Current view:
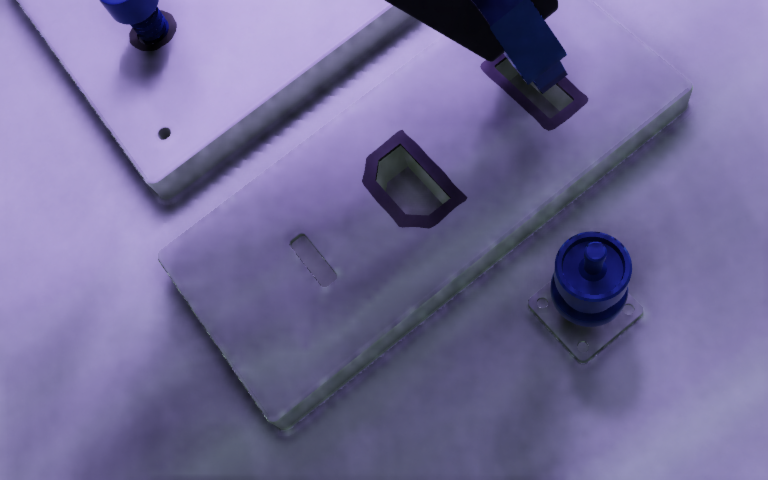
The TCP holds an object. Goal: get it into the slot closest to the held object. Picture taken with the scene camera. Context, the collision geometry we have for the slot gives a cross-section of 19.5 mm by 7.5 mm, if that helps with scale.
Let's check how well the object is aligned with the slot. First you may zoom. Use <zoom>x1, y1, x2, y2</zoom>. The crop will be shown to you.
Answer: <zoom>420, 0, 610, 190</zoom>
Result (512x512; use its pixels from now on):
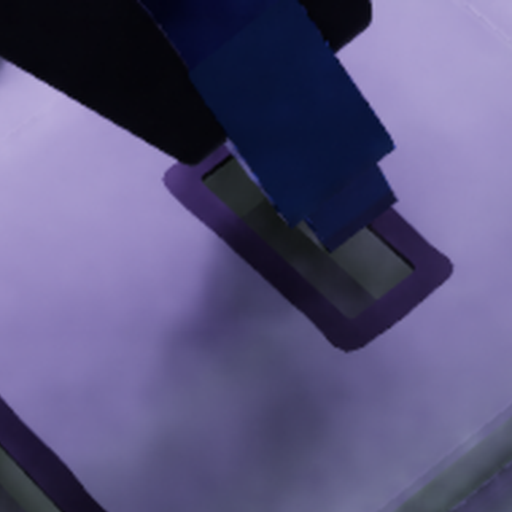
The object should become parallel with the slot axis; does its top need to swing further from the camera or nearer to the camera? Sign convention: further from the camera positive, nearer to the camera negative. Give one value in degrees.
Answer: +8
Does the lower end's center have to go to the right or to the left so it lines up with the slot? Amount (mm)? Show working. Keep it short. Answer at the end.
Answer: Lower end at (300, 148), slot at (305, 222)
Gap along the axis ≈ 9.5 mm
Pushed straight in, it lands at (301, 213)
Its miss has a component of 4.2 px to the left
Scale that way ≈ 12.04 px/mm
Offset = 4.2 / 12.04 = 0.3 mm
Answer: Right, 0.3 mm
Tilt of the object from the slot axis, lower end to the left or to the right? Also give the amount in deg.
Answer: Right, 15°
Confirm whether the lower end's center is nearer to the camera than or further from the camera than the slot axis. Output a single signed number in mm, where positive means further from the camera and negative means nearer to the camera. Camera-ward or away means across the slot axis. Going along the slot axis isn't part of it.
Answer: +0.9
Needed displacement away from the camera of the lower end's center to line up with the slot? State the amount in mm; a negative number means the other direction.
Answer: -0.9
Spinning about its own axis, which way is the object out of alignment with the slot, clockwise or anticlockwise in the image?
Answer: It's out clockwise.
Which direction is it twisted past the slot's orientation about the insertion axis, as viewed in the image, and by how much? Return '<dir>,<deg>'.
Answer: clockwise,9
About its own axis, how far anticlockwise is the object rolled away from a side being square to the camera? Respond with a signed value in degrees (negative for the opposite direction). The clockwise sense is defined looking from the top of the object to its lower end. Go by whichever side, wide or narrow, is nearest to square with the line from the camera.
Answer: +6
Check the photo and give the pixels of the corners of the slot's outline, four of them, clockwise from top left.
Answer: (196, 178), (263, 127), (419, 268), (350, 322)
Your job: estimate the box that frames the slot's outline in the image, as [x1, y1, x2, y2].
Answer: [196, 127, 419, 322]
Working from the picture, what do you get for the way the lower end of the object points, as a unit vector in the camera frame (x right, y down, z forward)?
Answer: [0.43, 0.23, 0.87]
